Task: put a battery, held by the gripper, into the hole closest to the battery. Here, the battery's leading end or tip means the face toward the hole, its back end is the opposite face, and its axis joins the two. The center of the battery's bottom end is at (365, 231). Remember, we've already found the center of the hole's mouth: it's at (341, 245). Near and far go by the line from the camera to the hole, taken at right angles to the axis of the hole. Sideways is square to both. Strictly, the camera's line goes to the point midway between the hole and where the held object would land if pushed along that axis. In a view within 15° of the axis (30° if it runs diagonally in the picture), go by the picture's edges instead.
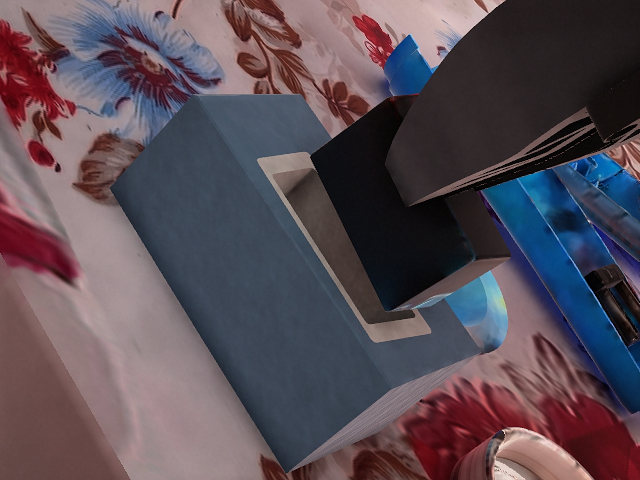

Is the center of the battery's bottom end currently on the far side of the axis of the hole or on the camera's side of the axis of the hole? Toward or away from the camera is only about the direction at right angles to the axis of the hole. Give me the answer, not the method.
camera's side
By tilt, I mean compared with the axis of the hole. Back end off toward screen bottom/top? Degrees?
Toward screen bottom, 8°
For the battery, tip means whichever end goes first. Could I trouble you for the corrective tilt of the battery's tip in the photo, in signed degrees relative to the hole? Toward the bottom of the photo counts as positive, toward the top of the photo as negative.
+8°
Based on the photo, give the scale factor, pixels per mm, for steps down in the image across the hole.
4.2
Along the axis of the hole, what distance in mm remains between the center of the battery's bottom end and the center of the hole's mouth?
7.6 mm
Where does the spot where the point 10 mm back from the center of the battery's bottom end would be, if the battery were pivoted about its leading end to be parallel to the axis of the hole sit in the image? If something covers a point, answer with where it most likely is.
(394, 205)
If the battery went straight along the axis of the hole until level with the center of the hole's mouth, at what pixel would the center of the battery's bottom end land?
(344, 251)
